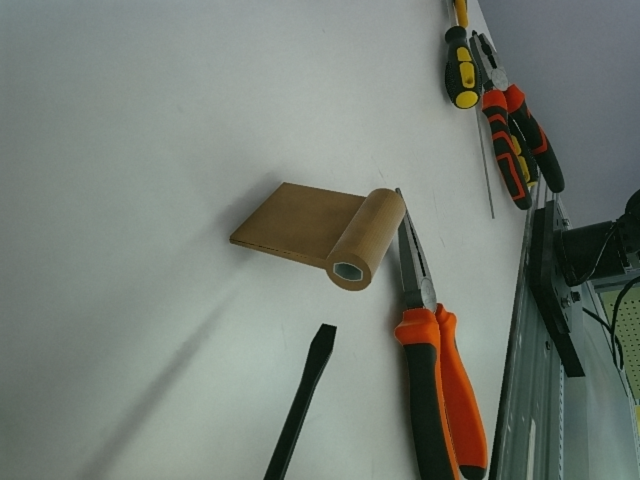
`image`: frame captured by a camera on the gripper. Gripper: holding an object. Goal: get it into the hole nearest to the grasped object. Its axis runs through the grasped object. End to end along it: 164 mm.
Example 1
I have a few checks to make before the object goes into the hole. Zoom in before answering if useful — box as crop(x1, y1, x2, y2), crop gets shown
crop(230, 210, 420, 400)
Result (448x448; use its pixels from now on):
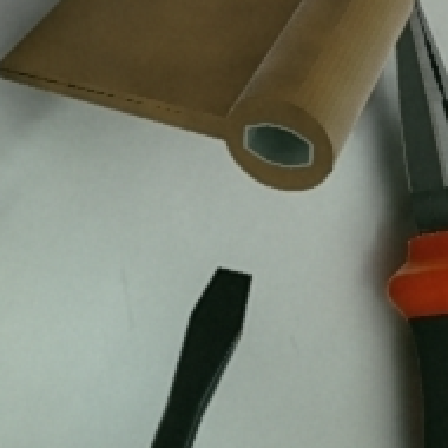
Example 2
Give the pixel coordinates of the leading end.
[234, 272]
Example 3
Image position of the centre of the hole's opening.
[278, 145]
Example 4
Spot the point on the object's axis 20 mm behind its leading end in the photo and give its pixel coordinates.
[189, 396]
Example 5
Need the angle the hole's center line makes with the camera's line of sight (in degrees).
43°
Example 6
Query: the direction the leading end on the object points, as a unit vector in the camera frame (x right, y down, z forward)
[0.28, -0.59, 0.75]
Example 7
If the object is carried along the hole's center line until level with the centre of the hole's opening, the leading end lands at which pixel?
[272, 203]
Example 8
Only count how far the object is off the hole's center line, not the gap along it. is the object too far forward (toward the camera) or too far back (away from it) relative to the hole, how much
too far back, 10.3 mm
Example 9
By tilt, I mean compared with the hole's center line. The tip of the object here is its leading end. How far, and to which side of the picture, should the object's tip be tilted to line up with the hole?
7° to the right
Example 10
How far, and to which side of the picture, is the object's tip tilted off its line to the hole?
7° to the left
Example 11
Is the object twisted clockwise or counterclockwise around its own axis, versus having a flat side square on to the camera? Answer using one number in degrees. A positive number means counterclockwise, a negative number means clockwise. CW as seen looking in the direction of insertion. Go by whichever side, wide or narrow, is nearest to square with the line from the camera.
12
